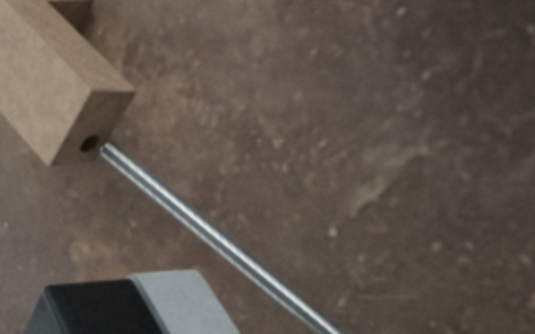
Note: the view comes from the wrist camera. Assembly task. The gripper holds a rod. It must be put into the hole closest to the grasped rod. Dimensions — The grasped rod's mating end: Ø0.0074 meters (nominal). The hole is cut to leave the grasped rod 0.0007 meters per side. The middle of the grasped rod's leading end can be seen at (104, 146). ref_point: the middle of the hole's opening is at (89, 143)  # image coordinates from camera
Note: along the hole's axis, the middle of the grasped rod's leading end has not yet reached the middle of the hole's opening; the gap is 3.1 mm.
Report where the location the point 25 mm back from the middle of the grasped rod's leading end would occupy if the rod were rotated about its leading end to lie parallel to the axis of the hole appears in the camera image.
(146, 191)
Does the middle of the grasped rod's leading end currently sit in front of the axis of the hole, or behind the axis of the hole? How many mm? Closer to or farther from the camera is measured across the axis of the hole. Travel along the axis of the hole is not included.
4 mm behind
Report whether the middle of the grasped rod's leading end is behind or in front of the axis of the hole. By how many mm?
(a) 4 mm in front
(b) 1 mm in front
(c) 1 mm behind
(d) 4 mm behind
d
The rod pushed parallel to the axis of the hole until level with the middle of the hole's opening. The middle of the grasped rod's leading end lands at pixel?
(99, 141)
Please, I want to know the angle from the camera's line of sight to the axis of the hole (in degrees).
61
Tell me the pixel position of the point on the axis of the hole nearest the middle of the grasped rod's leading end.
(94, 149)
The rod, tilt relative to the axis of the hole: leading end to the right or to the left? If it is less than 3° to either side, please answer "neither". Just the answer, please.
left
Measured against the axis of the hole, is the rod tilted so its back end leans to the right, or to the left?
right
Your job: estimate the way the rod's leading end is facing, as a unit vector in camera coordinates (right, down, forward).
[-0.75, -0.61, 0.24]
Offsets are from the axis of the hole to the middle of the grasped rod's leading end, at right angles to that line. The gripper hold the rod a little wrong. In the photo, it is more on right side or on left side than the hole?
Right side
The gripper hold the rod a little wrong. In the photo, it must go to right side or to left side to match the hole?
Left side
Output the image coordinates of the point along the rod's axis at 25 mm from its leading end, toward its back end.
(153, 186)
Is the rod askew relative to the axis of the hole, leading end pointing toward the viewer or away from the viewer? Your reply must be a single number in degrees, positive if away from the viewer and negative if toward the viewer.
-4
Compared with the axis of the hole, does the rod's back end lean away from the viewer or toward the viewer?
away
